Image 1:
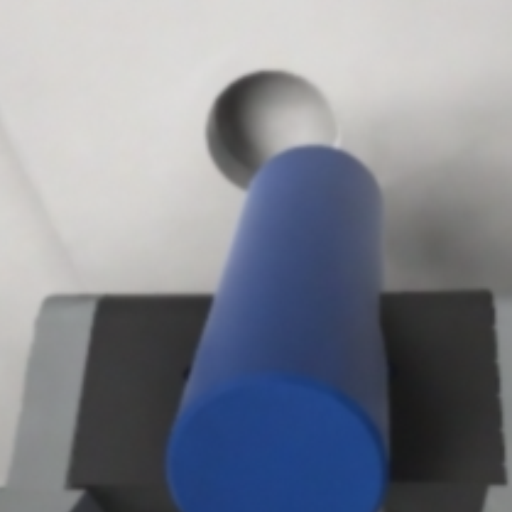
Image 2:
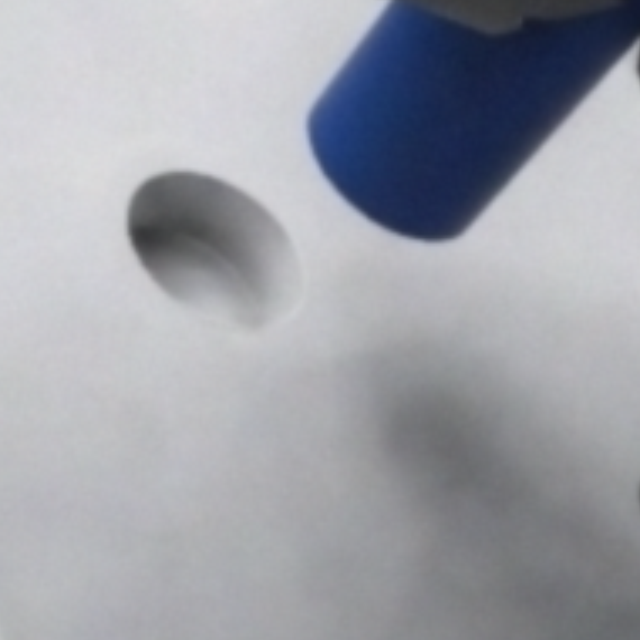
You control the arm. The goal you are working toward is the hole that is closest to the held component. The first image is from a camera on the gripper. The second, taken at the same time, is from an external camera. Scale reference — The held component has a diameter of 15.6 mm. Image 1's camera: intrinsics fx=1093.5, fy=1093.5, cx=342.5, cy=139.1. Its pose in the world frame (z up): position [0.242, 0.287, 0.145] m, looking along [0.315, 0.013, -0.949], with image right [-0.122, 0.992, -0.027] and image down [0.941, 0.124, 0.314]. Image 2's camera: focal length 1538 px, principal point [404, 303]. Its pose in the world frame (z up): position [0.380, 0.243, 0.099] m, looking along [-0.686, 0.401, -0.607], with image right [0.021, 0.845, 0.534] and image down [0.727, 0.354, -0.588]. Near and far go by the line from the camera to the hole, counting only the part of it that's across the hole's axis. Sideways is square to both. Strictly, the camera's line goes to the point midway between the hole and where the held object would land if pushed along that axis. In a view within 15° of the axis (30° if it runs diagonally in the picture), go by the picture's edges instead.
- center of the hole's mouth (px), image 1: [273, 135]
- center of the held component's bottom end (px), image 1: [314, 209]
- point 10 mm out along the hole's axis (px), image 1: [265, 161]
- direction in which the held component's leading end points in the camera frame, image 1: [0.03, -0.31, 0.95]
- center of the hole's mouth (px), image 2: [219, 247]
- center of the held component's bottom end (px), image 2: [390, 167]
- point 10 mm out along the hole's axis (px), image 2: [276, 172]
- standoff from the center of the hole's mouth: 16.9 mm
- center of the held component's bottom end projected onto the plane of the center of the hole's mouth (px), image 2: [285, 294]
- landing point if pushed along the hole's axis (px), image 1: [321, 159]
